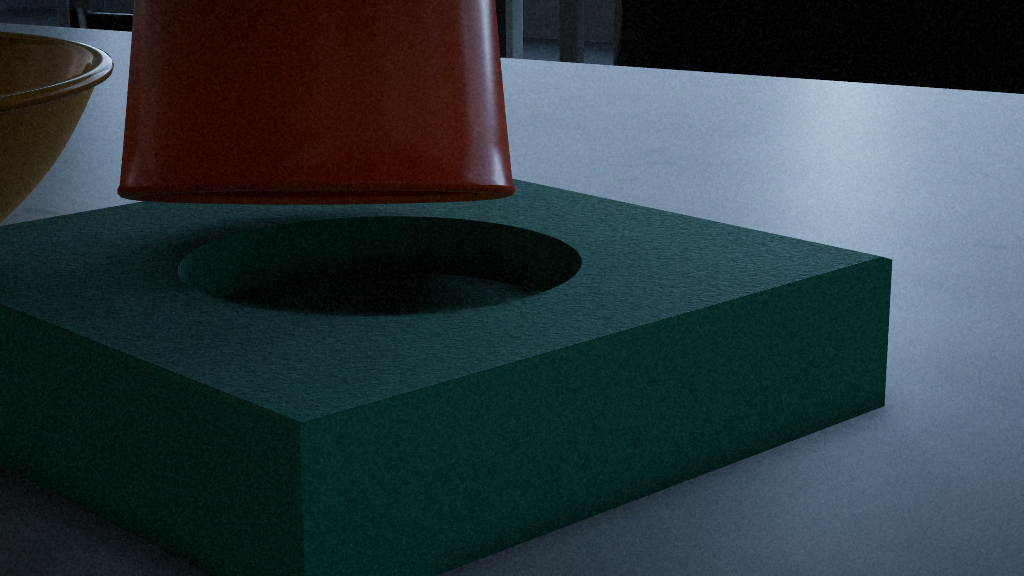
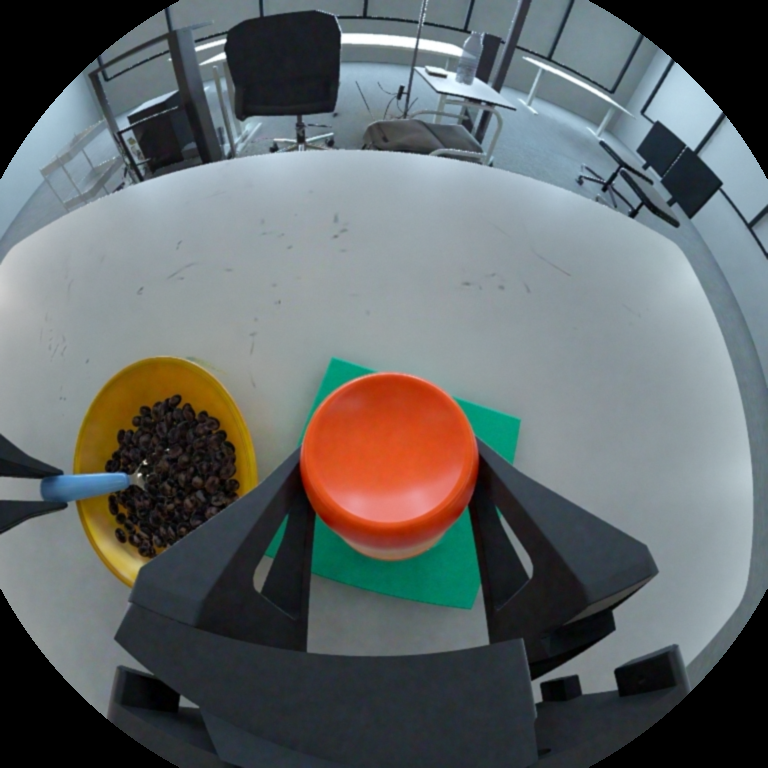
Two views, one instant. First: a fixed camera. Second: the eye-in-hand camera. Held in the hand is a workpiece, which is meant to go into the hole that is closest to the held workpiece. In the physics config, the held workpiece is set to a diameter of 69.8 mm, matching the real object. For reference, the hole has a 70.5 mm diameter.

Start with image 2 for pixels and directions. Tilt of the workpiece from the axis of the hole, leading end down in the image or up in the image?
Down
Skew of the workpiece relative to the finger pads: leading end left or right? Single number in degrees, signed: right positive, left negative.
0
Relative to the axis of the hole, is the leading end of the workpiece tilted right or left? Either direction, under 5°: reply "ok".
Right
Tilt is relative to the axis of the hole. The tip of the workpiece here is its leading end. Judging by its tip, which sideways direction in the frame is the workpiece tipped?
Right
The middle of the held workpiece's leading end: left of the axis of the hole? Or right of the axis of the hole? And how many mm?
13 mm left
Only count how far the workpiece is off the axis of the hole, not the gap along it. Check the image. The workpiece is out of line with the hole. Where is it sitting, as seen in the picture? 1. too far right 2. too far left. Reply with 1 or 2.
2
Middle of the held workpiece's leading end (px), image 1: (318, 198)
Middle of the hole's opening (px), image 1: (381, 260)
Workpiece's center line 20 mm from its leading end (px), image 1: (317, 85)
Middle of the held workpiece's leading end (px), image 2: (391, 497)
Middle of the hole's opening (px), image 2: (411, 495)
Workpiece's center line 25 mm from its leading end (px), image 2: (391, 488)
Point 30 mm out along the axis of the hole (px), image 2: (422, 497)
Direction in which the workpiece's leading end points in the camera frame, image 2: [0.03, 0.52, 0.85]
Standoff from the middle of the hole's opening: 10 mm
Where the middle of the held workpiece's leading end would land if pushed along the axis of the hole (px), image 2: (389, 496)
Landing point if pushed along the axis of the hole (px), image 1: (320, 252)
